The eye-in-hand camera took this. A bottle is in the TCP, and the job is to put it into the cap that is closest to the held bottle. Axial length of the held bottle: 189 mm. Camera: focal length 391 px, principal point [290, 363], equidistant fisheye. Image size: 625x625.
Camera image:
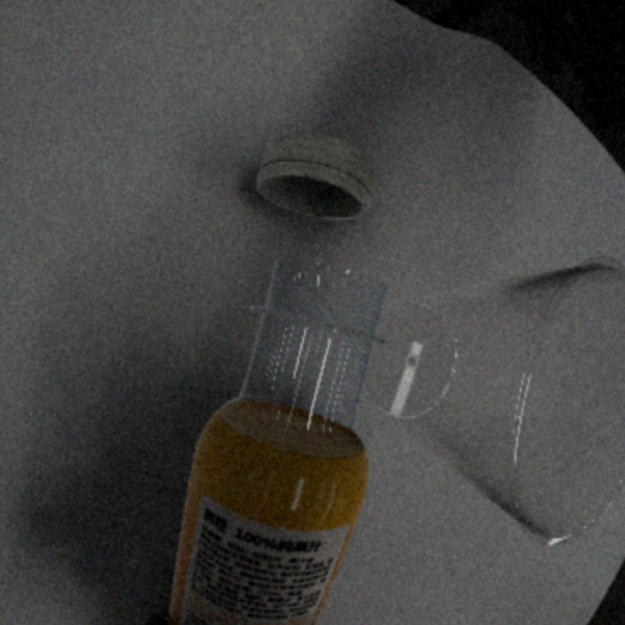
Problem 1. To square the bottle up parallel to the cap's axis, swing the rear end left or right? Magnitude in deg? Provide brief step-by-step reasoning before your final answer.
Leading end at [332, 273]
50 mm back along its center line: [289, 440]
If it were straight, that would be at [291, 445]
The difference has a component of 2.4 px left
At about 3.45 px/mm, that's 2.4 / 3.45 = 0.7 mm
Its rear end leans asin(0.7 / 50) = 1° that way, so its leading end points right
=> Right, 1 degree
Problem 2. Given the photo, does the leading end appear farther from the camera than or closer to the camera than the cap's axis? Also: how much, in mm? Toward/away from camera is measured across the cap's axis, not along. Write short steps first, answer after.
Leading end at [332, 273], cap at [311, 198]
Gap along the axis ≈ 26.7 mm
Pushed straight in, it lands at [351, 187]
Its miss has a component of 19.9 px closer to the camera
Scale that way ≈ 1.17 px/mm
Offset = 19.9 / 1.17 = 17.0 mm
=> Closer, 17.0 mm
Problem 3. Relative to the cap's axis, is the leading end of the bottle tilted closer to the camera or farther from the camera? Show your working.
Leading end at [332, 273]
50 mm back along its center line: [289, 440]
If it were straight, that would be at [291, 445]
The difference has a component of 3.4 px farther from the camera
At about 0.9 px/mm, that's 3.4 / 0.9 = 3.8 mm
Its rear end leans asin(3.8 / 50) = 4° that way, so its leading end points closer to the camera
=> Closer
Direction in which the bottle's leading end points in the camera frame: [0.24, -0.96, -0.14]
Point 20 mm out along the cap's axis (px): [297, 254]
